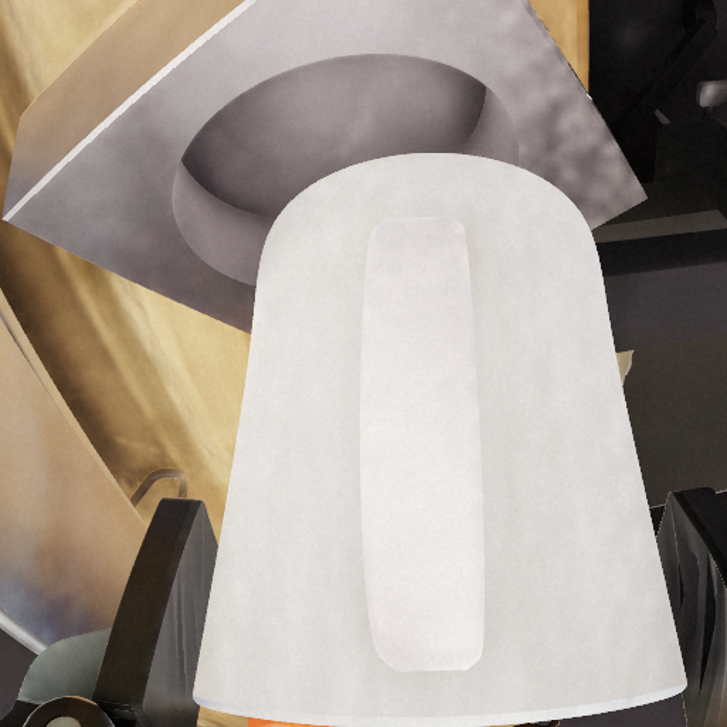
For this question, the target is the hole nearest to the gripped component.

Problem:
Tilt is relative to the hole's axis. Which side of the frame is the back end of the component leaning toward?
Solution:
Left
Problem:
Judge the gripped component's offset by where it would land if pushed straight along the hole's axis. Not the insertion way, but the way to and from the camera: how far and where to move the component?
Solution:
12.9 mm closer to the camera
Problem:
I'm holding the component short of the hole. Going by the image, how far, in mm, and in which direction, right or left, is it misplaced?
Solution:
11.3 mm, right
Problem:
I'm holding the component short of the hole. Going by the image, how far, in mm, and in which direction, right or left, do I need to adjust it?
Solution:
11.3 mm, left
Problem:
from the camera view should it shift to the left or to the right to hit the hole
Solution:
to the left
